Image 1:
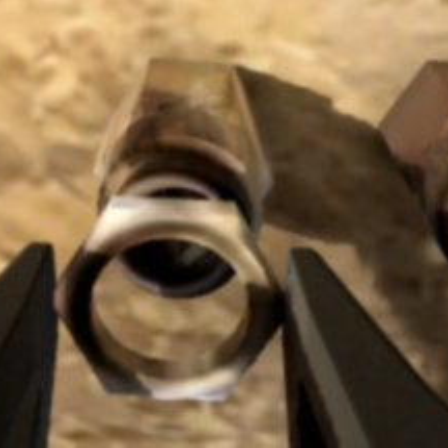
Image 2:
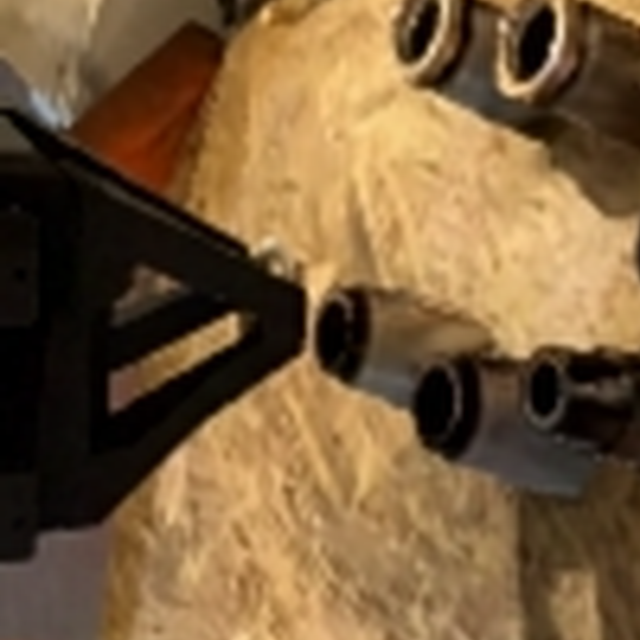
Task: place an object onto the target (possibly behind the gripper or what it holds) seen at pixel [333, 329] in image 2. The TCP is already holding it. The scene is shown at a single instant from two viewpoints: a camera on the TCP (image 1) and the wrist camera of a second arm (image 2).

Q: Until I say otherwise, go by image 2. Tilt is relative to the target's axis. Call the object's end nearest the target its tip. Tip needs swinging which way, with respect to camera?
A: Toward the camera.
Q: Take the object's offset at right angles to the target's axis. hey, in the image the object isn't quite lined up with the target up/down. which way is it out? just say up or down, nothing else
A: up
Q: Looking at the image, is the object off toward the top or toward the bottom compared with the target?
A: It's off toward the top of the image.
